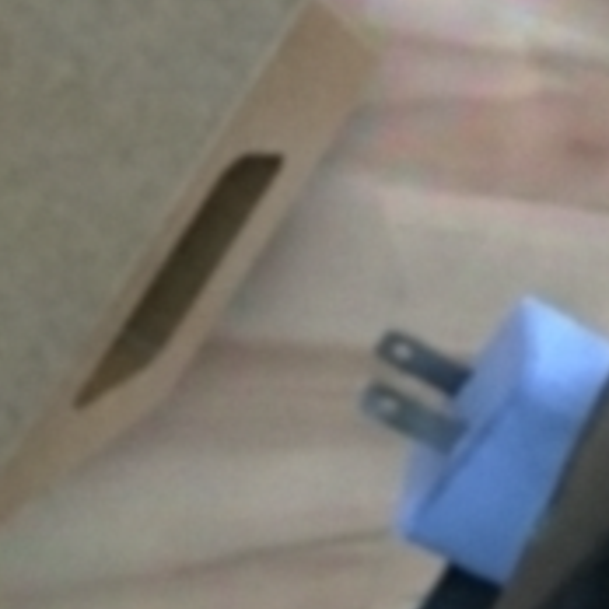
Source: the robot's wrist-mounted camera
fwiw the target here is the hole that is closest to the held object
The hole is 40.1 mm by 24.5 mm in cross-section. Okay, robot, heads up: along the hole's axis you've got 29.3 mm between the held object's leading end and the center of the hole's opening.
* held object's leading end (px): [373, 363]
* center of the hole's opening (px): [190, 270]
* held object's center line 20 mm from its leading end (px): [483, 421]
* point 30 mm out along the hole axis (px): [370, 377]
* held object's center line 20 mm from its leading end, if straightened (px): [483, 429]
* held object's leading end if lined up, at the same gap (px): [366, 375]
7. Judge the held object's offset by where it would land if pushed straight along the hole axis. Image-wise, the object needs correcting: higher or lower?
Lower
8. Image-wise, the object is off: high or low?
High
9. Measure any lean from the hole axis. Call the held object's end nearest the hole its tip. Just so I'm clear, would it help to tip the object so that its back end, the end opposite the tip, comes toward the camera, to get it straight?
Yes
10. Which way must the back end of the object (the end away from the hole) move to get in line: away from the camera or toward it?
Toward it
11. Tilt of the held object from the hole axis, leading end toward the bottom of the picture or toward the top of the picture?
down
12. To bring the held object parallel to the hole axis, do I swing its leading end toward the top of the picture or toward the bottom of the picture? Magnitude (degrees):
3.1° up
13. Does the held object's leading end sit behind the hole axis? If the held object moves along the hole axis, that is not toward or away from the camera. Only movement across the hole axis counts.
yes
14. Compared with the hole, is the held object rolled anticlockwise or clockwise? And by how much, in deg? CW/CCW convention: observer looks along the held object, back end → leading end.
16.9° anticlockwise
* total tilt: 8.5°
